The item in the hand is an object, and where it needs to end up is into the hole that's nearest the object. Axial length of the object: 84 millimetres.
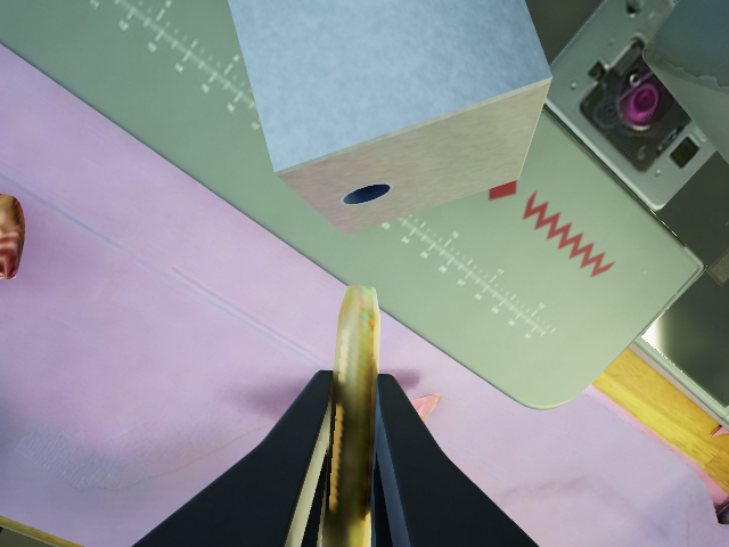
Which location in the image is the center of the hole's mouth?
(366, 194)
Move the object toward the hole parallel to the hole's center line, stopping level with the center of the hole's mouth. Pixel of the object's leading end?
(337, 201)
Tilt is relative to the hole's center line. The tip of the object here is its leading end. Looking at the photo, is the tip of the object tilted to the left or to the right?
To the right.
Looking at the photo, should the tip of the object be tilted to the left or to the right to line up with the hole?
To the left.
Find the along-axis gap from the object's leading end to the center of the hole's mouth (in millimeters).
17.9 mm
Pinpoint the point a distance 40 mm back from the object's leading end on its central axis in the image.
(348, 489)
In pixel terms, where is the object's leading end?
(361, 283)
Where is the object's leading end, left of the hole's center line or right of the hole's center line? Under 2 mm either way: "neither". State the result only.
left
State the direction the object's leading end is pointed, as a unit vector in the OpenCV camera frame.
[0.06, -0.99, 0.16]
